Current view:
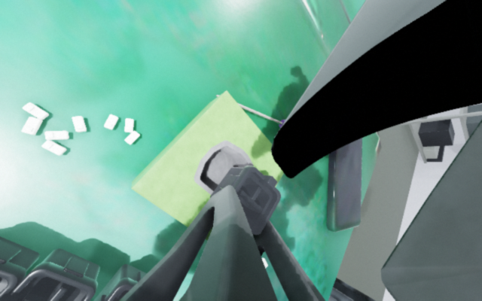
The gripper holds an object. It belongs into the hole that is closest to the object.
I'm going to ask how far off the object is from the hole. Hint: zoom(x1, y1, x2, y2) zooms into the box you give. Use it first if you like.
zoom(130, 100, 320, 290)
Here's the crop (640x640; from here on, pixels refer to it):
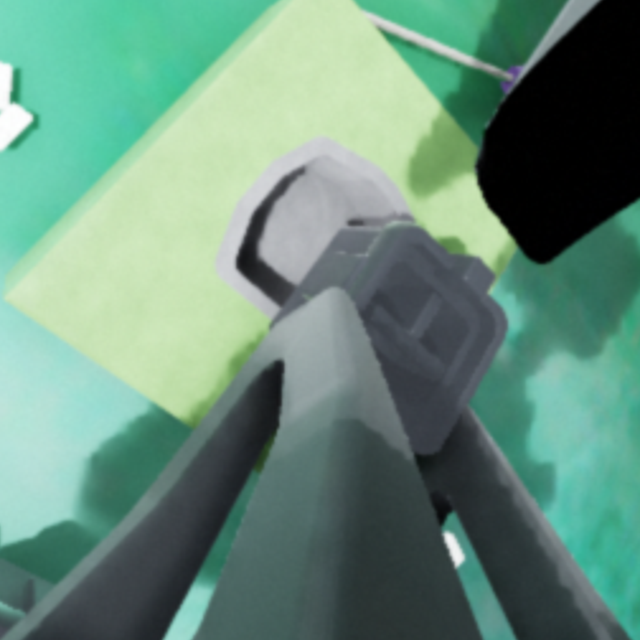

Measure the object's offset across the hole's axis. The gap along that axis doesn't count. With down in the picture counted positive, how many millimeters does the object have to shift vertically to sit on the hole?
-10.8 mm

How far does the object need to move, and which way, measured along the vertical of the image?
10.8 mm toward the top

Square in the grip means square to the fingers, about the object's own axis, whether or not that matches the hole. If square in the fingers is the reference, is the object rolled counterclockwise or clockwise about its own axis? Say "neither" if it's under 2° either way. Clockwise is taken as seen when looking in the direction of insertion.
neither

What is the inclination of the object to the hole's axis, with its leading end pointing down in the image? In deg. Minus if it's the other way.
0

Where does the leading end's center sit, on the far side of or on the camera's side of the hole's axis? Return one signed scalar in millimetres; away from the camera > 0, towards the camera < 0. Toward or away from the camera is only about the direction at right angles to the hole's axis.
+6.9

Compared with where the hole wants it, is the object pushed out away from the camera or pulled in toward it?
Pushed out

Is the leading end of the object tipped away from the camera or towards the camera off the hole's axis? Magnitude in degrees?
0°

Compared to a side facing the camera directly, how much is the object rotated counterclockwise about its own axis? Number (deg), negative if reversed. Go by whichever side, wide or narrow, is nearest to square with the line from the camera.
-20
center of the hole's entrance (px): [331, 253]
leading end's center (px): [352, 316]
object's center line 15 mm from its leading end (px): [394, 330]
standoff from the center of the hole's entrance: 2.3 mm
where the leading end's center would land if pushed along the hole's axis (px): [346, 314]
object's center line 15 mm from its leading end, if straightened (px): [394, 331]
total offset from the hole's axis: 12.8 mm
